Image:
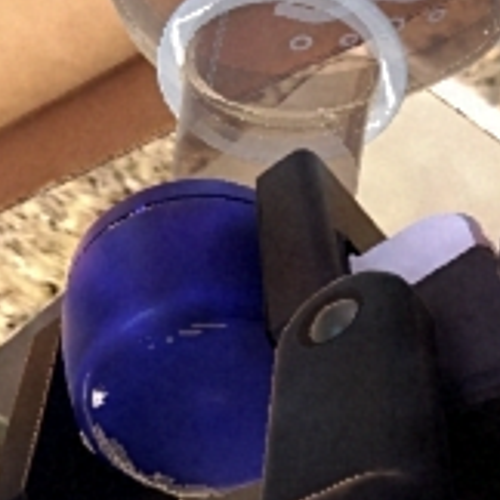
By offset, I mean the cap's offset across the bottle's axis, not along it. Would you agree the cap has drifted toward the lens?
No
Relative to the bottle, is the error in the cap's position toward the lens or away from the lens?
Away from the lens
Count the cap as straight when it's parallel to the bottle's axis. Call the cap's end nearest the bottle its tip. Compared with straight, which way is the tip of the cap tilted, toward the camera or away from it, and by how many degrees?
Away from the camera, 16.0°
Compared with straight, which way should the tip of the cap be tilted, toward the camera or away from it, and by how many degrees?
Toward the camera, 16.0°
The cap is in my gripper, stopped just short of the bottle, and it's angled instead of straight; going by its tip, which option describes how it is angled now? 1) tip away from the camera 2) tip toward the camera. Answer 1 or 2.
1
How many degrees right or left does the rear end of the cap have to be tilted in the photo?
13.1° left.
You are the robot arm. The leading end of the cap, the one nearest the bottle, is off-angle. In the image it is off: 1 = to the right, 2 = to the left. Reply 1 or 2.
2
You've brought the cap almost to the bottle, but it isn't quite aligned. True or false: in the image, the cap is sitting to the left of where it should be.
True
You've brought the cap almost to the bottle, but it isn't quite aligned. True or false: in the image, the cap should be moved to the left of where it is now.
False
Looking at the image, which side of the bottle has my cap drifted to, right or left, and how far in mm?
Left, 6.3 mm
